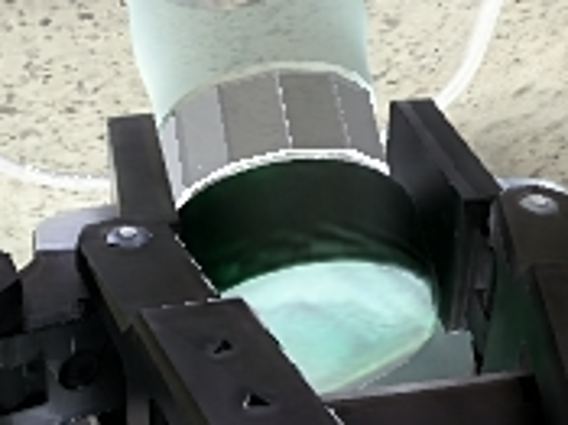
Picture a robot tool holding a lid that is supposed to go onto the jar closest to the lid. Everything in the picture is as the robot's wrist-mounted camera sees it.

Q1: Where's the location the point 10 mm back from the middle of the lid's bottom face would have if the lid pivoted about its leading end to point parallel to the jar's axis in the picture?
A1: (297, 305)
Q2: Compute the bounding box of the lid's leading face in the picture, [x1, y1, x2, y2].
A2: [153, 155, 416, 320]
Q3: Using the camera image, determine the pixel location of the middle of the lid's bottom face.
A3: (287, 245)
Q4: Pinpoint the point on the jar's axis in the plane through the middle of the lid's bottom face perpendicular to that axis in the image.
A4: (291, 252)
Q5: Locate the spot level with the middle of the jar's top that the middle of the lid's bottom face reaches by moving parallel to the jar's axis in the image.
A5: (278, 196)
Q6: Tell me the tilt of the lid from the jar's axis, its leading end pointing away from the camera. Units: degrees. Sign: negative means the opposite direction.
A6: 12
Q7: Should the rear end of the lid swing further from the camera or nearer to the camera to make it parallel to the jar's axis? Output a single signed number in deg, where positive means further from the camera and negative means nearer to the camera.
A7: 12
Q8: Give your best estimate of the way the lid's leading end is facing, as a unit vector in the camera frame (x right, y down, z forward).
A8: [-0.04, -0.67, 0.74]
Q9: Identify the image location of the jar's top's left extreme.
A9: (172, 225)
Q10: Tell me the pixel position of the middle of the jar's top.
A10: (282, 204)
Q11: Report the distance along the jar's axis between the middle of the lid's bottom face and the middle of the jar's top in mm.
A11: 8.5 mm
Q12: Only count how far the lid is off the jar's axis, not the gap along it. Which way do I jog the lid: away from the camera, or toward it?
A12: away
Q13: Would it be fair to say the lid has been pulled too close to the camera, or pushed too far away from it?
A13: pulled
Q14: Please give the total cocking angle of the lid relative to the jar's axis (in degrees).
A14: 12
